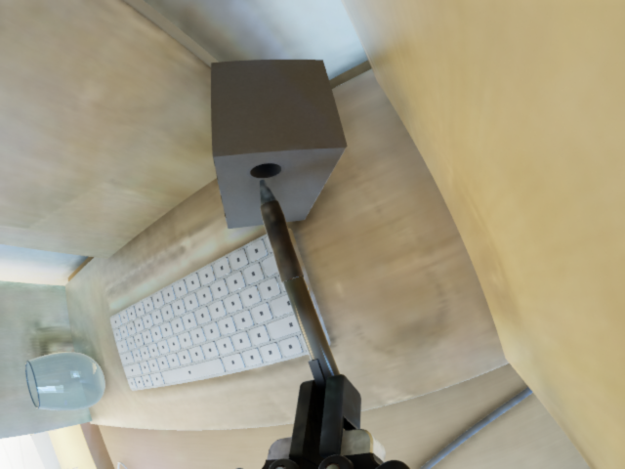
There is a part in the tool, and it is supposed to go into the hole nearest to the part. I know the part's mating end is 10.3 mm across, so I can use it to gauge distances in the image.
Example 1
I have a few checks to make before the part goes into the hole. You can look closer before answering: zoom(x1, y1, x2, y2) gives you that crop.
zoom(190, 120, 330, 260)
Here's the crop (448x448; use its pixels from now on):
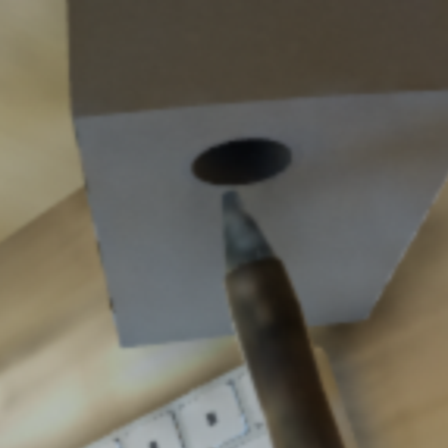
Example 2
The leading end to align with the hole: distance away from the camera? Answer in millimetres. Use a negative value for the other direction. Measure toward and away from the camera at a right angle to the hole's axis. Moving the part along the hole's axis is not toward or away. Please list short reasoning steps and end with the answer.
Leading end at (229, 193), hole at (242, 163)
Gap along the axis ≈ 2.1 mm
Pushed straight in, it lands at (227, 181)
Its miss has a component of 15.7 px away from the camera
Scale that way ≈ 2.89 px/mm
Offset = 15.7 / 2.89 = 5.4 mm
So: -5.4
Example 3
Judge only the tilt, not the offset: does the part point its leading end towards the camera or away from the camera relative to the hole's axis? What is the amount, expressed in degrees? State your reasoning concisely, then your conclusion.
If it were straight, the part would be seen about 65° from end-on
It's seen about 66° from end-on
Its back end leans 66 - 65 = 1° away from the camera, so its leading end points towards the camera
So: 1° towards
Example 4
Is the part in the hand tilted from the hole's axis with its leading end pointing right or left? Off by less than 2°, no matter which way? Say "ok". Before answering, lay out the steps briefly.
Leading end at (229, 193)
30 mm back along its center line: (287, 377)
If it were straight, that would be at (255, 383)
The difference has a component of 33.1 px right
At about 6.97 px/mm, that's 33.1 / 6.97 = 4.7 mm
Its back end leans asin(4.7 / 30) = 9° that way, so its leading end points left
So: Left
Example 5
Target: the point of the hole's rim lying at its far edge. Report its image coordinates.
(244, 184)
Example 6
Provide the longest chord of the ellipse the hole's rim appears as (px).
103
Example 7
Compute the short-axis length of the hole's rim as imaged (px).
45
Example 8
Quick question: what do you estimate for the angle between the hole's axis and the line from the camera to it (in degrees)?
64
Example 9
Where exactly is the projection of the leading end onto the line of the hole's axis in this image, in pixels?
(244, 175)
